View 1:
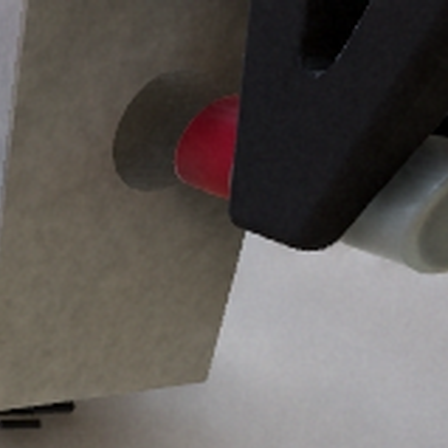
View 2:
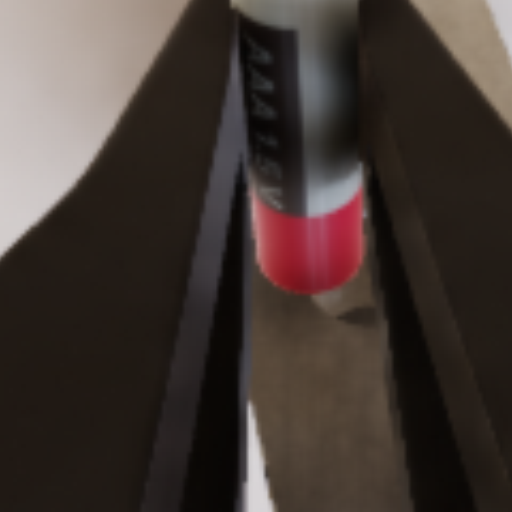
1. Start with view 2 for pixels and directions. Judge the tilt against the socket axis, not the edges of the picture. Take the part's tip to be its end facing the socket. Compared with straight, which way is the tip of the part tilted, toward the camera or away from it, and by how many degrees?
Toward the camera, 9°

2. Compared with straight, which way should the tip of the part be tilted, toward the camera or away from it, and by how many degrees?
Away from the camera, 9°

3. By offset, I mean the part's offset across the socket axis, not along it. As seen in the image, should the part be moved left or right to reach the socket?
Right

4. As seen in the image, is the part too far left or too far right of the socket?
Too far left

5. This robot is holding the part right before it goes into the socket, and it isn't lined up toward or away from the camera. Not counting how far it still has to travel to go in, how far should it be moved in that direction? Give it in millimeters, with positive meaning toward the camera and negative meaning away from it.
+1 mm

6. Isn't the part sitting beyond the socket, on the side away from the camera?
Yes

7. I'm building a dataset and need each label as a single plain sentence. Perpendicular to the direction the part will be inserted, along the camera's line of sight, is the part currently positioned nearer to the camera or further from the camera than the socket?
It is positioned further from the camera.
